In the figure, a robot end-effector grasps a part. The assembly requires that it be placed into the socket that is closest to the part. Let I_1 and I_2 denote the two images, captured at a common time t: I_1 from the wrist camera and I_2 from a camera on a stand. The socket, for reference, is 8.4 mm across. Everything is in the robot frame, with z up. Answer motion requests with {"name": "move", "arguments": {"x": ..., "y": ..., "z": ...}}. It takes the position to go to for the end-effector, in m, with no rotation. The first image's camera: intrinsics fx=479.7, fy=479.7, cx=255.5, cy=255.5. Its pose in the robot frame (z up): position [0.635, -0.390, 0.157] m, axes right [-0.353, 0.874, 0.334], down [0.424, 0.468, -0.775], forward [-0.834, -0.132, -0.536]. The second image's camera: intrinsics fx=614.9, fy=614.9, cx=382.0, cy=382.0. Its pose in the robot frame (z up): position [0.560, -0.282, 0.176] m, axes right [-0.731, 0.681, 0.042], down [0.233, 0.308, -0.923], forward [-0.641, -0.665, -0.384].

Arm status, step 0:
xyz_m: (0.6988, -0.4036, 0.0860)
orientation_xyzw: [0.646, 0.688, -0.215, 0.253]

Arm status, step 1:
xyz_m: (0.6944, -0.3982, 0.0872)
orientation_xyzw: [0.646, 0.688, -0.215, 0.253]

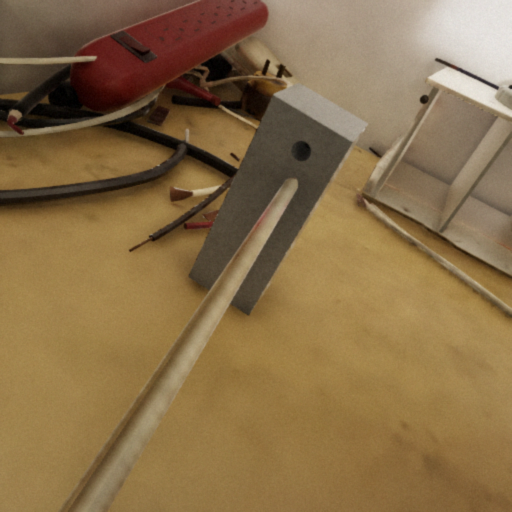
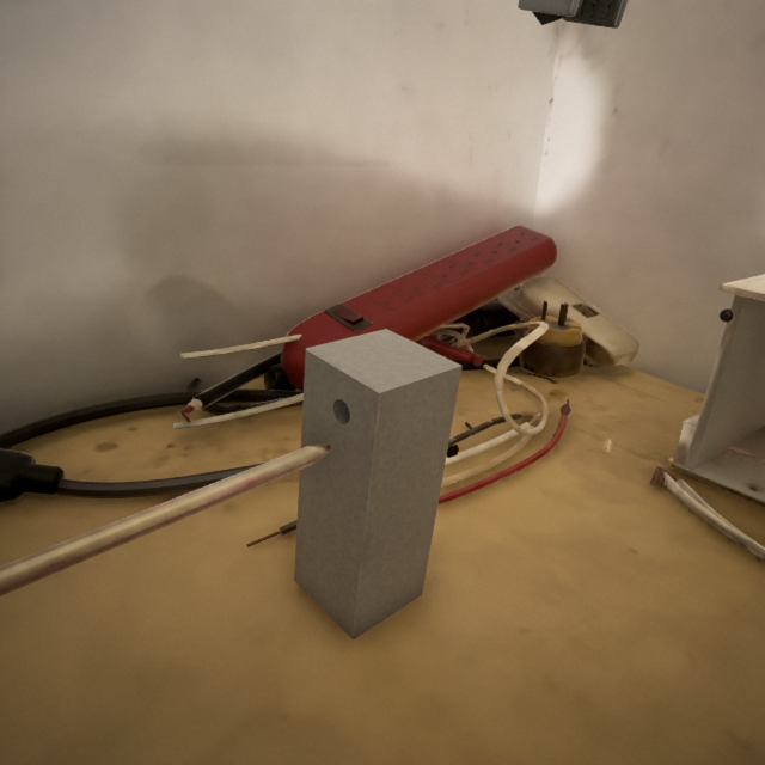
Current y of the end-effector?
-0.3982

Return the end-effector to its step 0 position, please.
{"name": "move", "arguments": {"x": 0.6988, "y": -0.4036, "z": 0.0860}}

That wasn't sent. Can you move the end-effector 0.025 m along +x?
{"name": "move", "arguments": {"x": 0.7194, "y": -0.3982, "z": 0.0872}}
